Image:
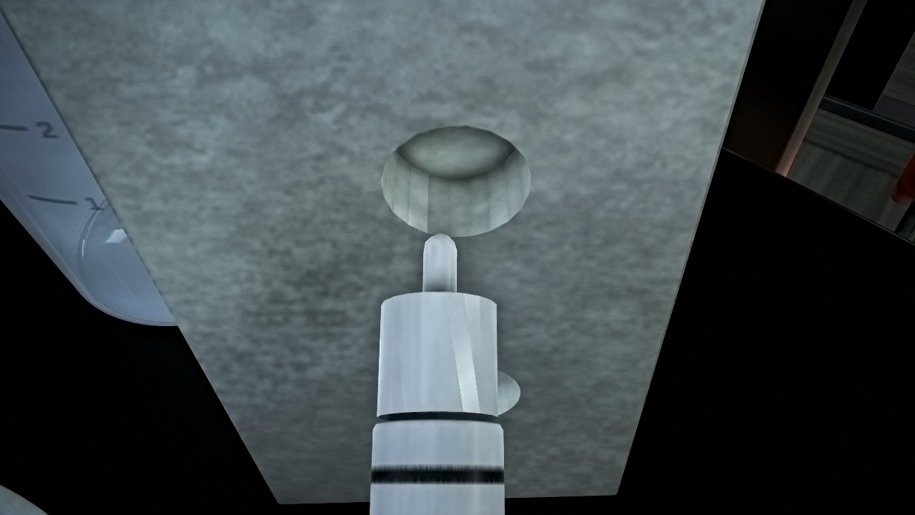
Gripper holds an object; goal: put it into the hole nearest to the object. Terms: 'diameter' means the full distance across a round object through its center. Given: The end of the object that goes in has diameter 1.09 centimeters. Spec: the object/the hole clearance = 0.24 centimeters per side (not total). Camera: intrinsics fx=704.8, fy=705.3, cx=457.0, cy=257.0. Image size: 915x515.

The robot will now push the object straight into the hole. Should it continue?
Not yet. Tilt the object's tail end 24° closer to the camera, pivoting on its leading end. Then push it straight in.
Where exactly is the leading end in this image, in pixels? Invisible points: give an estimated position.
(440, 234)
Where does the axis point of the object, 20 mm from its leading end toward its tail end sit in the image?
(438, 443)
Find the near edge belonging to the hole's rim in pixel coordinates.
(456, 124)
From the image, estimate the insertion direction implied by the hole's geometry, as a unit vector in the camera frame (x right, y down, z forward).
[-0.01, -0.74, 0.67]
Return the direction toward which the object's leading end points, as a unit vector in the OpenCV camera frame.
[0.00, -0.95, 0.31]
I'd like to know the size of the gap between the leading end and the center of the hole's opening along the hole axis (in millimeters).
7.7 mm
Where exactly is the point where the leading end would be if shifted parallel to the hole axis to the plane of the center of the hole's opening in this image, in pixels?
(440, 182)
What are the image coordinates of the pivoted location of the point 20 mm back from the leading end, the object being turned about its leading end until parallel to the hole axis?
(438, 415)
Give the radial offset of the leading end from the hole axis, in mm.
1.7 mm
